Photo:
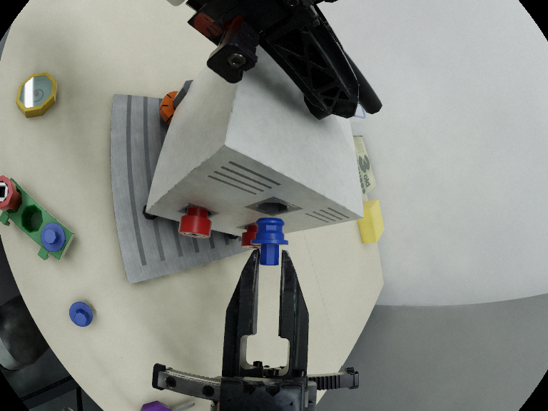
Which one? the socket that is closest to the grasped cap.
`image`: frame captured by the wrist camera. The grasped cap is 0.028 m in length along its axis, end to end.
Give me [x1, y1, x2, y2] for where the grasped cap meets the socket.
[220, 190, 320, 290]
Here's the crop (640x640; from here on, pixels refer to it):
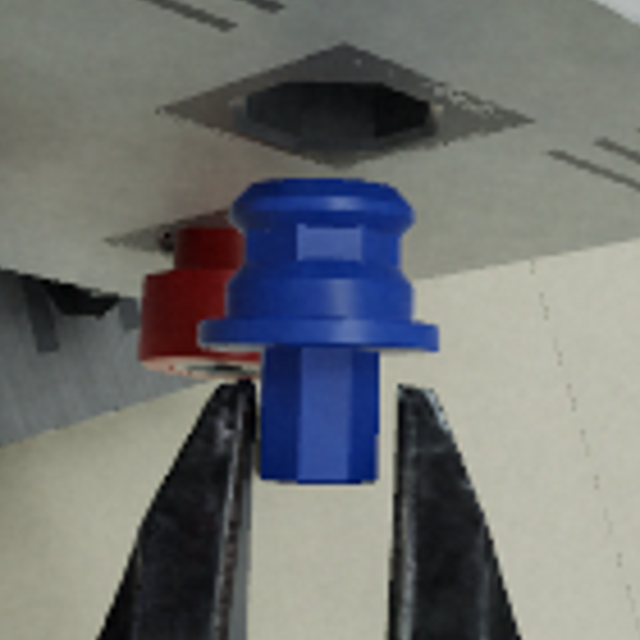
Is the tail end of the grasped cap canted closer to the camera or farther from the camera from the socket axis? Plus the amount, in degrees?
Farther, 7 degrees
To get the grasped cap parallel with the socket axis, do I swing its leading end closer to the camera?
No
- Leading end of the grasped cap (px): [322, 189]
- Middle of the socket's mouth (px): [335, 115]
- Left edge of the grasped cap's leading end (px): [233, 187]
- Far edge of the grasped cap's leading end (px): [321, 202]
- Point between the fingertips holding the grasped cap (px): [316, 388]
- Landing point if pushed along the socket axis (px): [325, 108]
